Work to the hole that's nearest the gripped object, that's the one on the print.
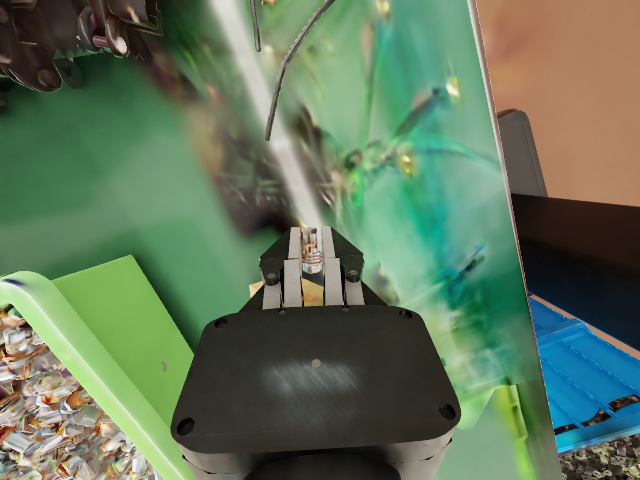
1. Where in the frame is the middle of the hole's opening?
[302, 297]
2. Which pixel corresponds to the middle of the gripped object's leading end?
[312, 270]
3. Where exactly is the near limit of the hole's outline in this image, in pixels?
[302, 302]
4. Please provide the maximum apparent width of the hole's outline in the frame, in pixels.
21 px
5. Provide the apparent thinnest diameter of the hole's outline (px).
9 px
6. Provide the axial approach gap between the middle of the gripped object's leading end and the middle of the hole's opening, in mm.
25 mm
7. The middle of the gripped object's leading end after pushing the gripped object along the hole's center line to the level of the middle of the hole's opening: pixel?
[314, 301]
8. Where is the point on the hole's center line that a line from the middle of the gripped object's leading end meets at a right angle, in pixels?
[300, 267]
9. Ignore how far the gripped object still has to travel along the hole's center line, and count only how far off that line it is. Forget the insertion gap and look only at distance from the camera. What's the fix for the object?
Move it away from the camera.
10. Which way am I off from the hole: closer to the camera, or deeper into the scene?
Closer to the camera.
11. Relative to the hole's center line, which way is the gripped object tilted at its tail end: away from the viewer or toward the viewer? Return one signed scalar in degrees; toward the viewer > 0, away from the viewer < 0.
-0.1
